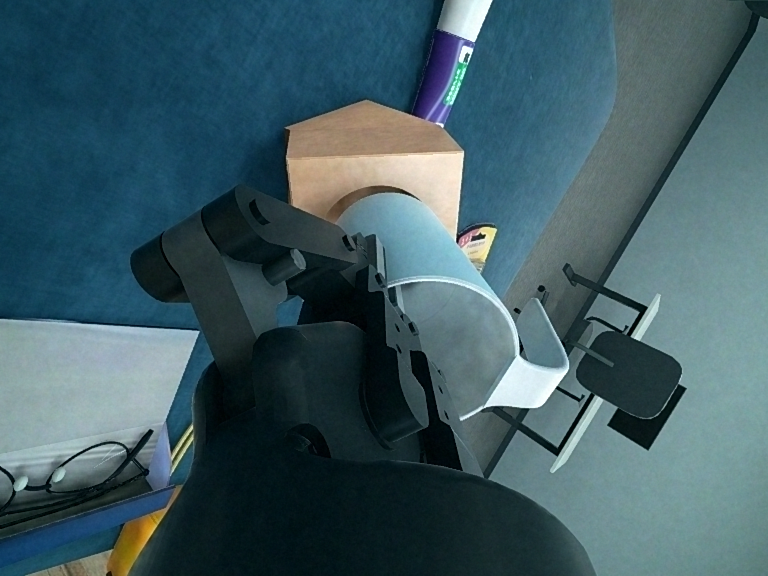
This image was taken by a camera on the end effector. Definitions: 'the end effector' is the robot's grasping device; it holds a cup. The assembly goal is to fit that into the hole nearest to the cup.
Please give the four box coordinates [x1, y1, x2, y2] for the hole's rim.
[318, 185, 435, 291]
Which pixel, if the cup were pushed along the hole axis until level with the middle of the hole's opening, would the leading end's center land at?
(383, 235)
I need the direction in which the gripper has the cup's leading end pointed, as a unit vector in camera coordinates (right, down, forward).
[-0.12, -0.53, 0.84]
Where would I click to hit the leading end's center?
(386, 245)
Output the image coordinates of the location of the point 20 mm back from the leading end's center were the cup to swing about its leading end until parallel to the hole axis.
(391, 262)
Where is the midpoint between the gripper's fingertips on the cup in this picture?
(363, 269)
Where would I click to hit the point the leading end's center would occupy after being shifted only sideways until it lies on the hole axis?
(380, 252)
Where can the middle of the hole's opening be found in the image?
(377, 242)
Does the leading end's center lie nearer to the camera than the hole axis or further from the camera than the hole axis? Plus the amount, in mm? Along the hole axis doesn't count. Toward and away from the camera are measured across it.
Nearer, 4 mm
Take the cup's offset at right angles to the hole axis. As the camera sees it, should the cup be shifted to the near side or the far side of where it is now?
the far side
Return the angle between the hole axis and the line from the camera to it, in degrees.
28°
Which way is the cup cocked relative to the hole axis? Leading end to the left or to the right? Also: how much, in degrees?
0°
